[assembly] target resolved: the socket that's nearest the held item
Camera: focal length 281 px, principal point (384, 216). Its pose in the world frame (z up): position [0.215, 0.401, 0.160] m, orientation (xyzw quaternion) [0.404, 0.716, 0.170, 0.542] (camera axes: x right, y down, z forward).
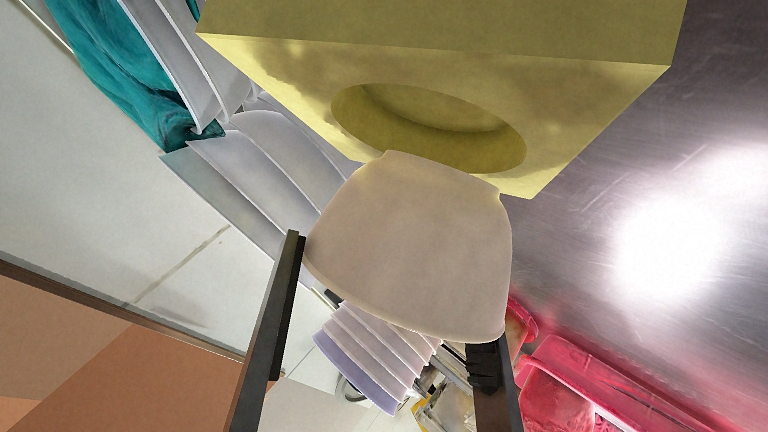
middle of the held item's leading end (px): (441, 170)
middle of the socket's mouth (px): (423, 140)
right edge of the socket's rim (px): (518, 165)
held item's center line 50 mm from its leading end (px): (400, 276)
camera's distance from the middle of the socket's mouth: 12.3 cm
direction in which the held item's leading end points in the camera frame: [0.34, -0.93, -0.12]
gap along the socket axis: 9.6 mm
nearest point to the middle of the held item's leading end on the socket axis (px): (416, 161)
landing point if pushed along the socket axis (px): (447, 149)
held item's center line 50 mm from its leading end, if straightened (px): (408, 284)
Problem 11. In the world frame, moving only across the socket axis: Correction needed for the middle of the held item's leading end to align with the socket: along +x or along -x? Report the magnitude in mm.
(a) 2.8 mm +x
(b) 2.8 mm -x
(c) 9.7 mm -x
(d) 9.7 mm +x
b
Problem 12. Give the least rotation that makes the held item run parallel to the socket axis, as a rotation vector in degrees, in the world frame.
[-4, -9, 5]
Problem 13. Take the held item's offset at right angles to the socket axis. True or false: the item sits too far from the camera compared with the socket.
True
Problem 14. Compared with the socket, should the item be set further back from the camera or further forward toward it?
Further forward
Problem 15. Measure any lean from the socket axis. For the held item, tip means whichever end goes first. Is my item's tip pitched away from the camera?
No.
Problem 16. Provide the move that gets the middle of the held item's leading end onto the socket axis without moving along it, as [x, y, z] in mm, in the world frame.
[-2.8, -9.7, 5.5]
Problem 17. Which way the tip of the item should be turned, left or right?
It should be turned to the left.
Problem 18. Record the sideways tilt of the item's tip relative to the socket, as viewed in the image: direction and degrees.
Right, 4°
